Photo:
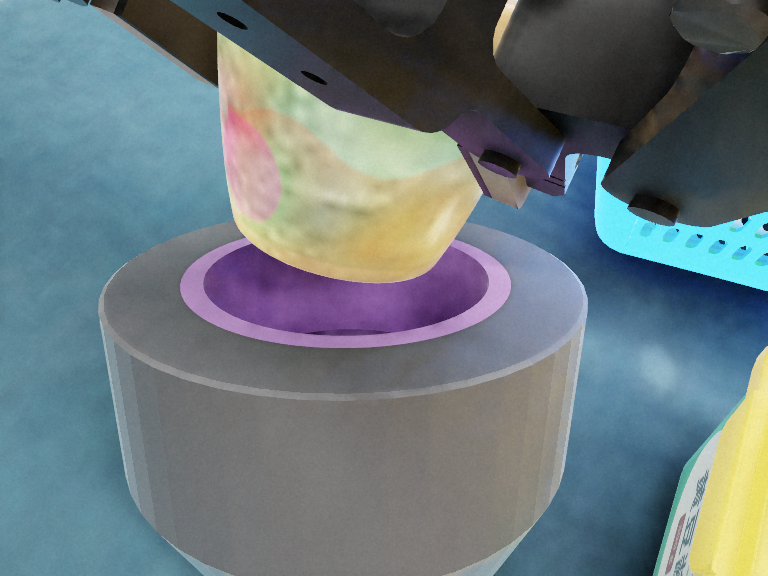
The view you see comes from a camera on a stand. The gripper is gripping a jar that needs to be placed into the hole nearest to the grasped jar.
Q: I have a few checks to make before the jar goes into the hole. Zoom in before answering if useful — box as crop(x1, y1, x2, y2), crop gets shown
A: crop(130, 0, 600, 470)
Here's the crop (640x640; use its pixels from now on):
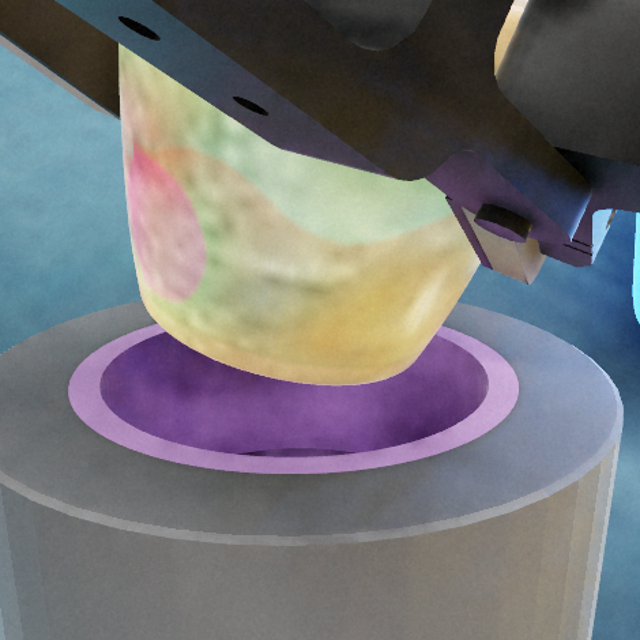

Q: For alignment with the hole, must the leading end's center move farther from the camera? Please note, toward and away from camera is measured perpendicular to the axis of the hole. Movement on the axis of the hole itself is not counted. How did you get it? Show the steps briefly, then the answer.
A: Leading end at (282, 317), hole at (296, 371)
Gap along the axis ≈ 7.4 mm
Pushed straight in, it lands at (283, 361)
Its miss has a component of 9.7 px farther from the camera
Scale that way ≈ 2.25 px/mm
Offset = 9.7 / 2.25 = 4.3 mm
Answer: no

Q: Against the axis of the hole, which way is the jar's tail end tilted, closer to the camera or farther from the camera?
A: closer
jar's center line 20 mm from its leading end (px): (310, 197)
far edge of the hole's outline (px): (294, 313)
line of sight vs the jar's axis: 66 degrees
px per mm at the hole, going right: 6.4
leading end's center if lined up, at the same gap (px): (296, 326)
